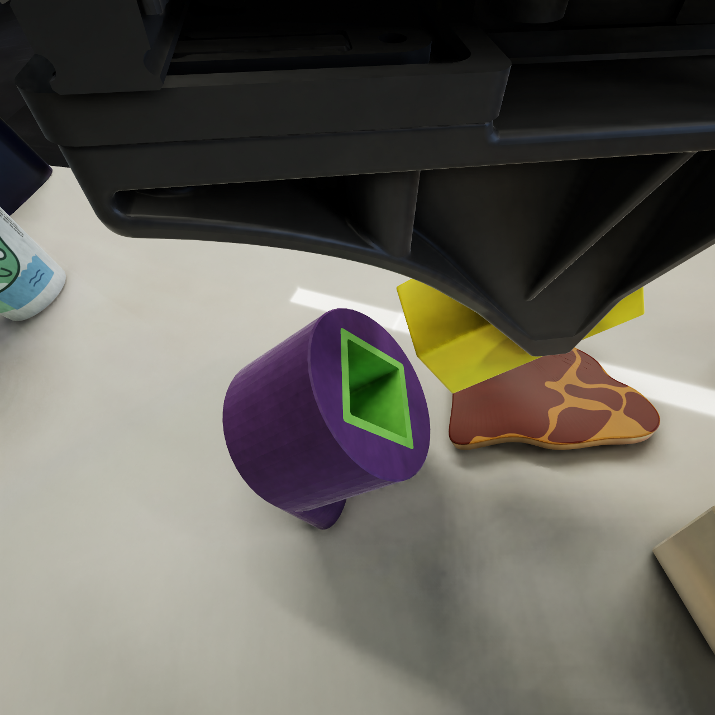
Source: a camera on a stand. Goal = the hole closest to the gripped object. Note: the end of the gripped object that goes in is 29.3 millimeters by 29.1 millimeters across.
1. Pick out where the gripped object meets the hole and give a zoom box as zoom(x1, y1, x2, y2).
zoom(250, 260, 510, 520)
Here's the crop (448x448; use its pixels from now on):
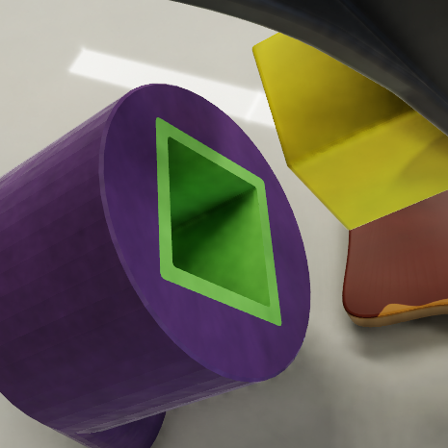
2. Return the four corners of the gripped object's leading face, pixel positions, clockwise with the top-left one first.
(249, 45), (309, 120), (348, 232), (286, 167)
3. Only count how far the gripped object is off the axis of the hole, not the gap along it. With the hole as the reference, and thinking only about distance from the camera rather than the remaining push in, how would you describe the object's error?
Closer to the camera than the target
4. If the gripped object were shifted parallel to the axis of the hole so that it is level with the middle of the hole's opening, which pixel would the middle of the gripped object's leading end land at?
(201, 191)
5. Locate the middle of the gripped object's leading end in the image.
(299, 140)
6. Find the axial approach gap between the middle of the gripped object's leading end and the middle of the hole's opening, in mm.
25
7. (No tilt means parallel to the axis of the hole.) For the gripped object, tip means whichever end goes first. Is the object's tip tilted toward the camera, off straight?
Yes.
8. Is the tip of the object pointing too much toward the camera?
Yes
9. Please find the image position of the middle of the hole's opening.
(219, 222)
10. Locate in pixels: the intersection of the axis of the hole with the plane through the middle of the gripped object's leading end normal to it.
(318, 174)
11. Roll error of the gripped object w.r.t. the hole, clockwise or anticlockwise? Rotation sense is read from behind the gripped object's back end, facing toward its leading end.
Anticlockwise
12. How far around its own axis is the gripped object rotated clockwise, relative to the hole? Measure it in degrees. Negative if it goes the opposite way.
-2
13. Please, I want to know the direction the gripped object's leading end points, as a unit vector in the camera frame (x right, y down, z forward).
[-0.84, 0.42, 0.34]
